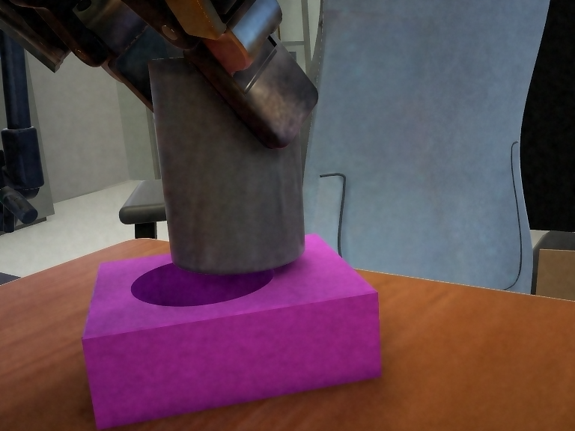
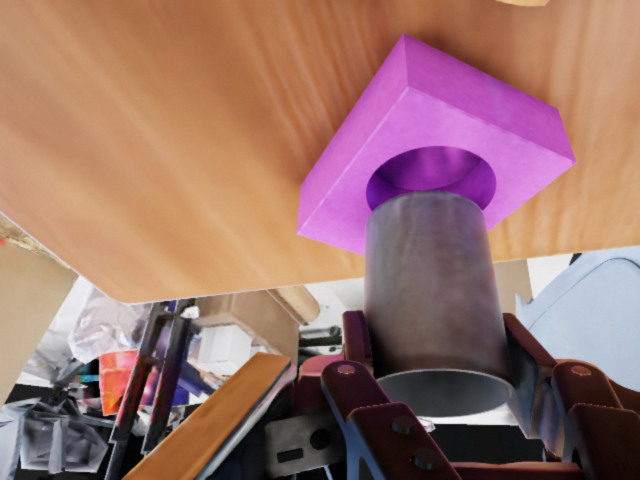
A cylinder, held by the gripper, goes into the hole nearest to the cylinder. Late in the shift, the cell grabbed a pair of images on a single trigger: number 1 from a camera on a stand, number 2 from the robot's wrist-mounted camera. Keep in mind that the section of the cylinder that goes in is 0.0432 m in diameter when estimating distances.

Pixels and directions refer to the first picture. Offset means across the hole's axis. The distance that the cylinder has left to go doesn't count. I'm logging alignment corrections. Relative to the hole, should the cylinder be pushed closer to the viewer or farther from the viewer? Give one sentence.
It should be pushed closer to the viewer.
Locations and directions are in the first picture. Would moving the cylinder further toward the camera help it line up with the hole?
Yes
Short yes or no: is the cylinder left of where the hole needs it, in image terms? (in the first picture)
No
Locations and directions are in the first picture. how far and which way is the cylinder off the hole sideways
11.9 mm right
